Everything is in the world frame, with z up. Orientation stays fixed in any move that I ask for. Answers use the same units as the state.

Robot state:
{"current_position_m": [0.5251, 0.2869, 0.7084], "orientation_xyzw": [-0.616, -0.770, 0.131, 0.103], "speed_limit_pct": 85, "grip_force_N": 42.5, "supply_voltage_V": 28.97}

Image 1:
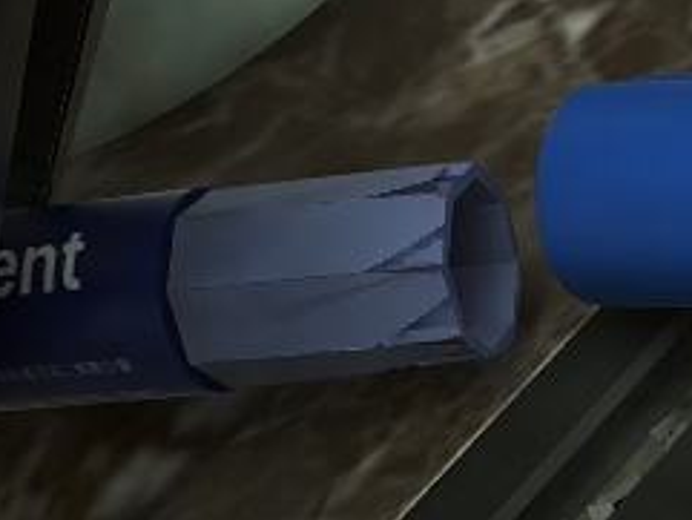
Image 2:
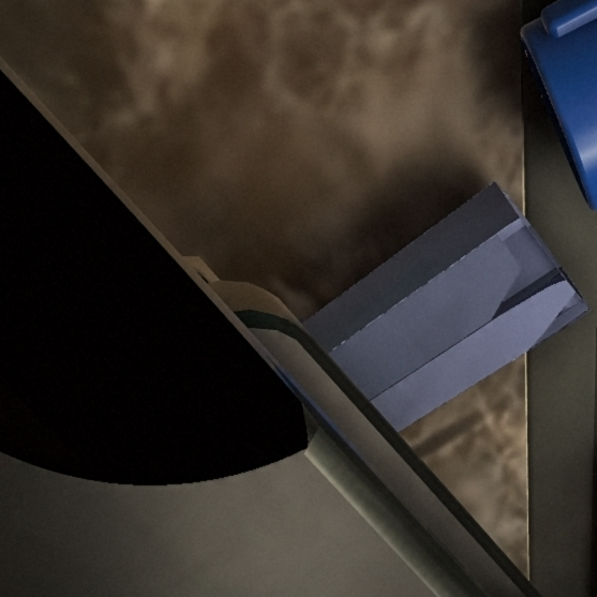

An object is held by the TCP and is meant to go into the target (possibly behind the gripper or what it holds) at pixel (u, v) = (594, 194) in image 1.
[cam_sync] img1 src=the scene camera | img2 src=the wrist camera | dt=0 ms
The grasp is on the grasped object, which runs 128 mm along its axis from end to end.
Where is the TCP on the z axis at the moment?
0.7084
